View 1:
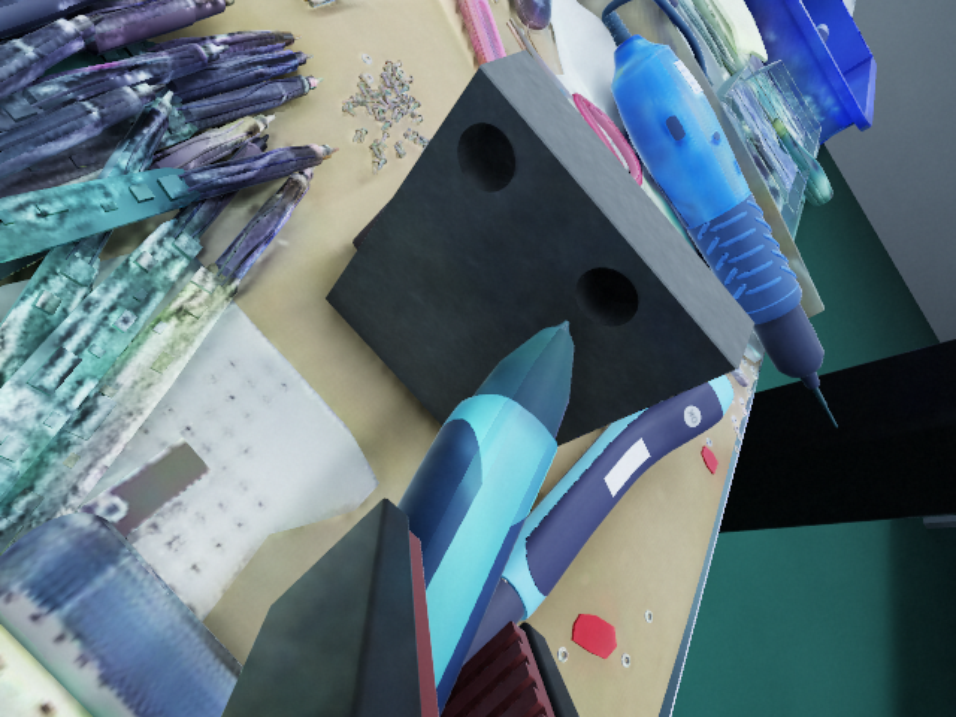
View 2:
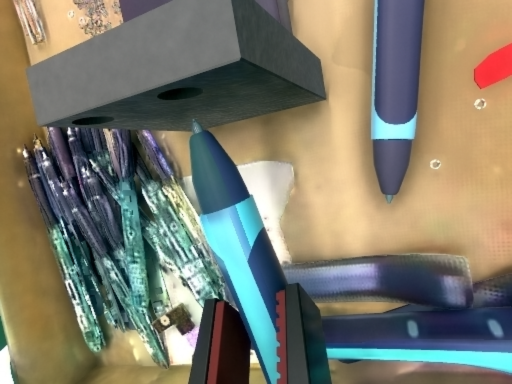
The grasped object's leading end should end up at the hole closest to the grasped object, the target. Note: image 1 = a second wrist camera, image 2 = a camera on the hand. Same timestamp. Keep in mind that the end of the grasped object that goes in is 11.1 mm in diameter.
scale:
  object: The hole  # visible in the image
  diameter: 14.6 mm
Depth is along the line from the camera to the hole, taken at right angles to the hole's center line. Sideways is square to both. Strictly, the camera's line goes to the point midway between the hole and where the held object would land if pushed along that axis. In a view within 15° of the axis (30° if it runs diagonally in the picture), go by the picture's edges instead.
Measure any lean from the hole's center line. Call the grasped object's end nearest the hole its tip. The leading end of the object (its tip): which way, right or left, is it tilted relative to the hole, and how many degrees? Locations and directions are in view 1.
Left, 6°
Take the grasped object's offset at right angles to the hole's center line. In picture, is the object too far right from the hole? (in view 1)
No
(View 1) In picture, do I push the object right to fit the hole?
Yes
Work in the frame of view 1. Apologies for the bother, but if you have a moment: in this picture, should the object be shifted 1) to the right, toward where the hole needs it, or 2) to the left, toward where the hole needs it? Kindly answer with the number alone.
1
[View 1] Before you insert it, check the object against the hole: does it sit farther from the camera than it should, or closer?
Farther
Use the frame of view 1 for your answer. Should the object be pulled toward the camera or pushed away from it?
pulled
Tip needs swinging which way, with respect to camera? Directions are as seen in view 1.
Away from the camera.
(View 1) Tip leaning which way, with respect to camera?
Toward the camera.
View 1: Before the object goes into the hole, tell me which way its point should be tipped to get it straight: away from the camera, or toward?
Away
